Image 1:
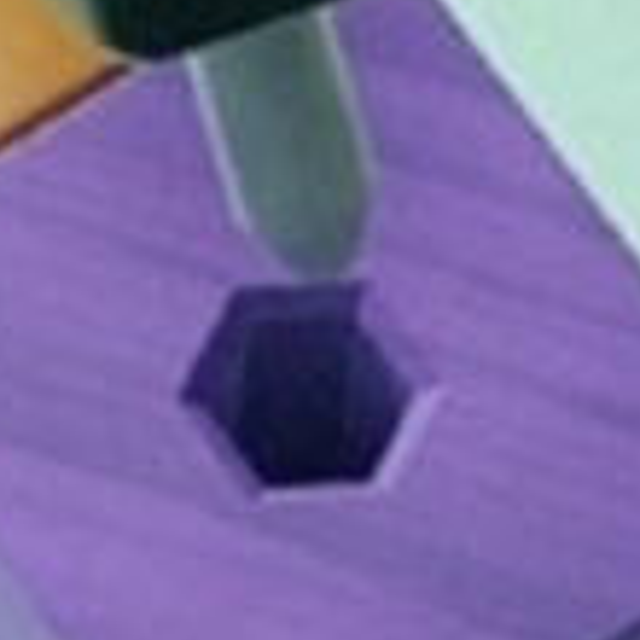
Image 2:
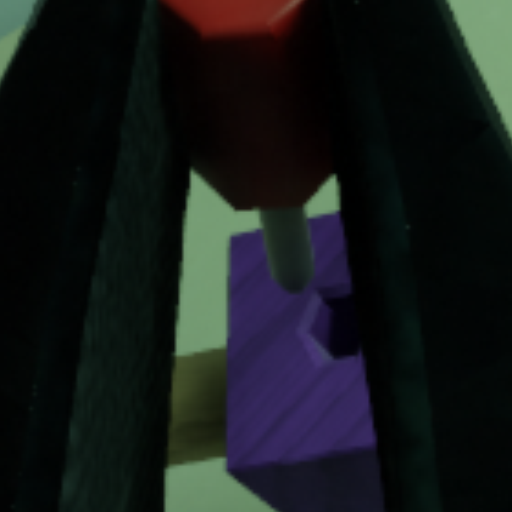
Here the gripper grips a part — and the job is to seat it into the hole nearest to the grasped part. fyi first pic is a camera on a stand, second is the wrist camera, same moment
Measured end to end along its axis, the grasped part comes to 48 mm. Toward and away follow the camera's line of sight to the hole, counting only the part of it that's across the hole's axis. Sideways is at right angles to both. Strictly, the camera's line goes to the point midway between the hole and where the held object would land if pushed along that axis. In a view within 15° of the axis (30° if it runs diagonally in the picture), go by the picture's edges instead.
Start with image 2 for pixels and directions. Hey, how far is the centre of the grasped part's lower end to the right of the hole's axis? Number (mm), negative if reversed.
0
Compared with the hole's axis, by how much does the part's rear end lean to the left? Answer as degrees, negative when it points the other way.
-16
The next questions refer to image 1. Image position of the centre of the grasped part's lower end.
[324, 260]
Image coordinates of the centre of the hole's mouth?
[310, 393]
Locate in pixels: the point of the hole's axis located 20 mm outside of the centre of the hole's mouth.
[341, 118]
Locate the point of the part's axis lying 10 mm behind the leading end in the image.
[261, 48]
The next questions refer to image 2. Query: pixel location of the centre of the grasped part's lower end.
[295, 283]
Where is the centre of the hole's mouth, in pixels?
[334, 323]
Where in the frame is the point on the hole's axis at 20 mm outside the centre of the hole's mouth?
[244, 233]
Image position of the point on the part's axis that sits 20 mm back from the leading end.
[274, 166]
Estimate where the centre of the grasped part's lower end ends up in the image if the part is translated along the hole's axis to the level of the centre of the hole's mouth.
[336, 324]
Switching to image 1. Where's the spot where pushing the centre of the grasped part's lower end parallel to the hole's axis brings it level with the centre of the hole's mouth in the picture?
[310, 387]
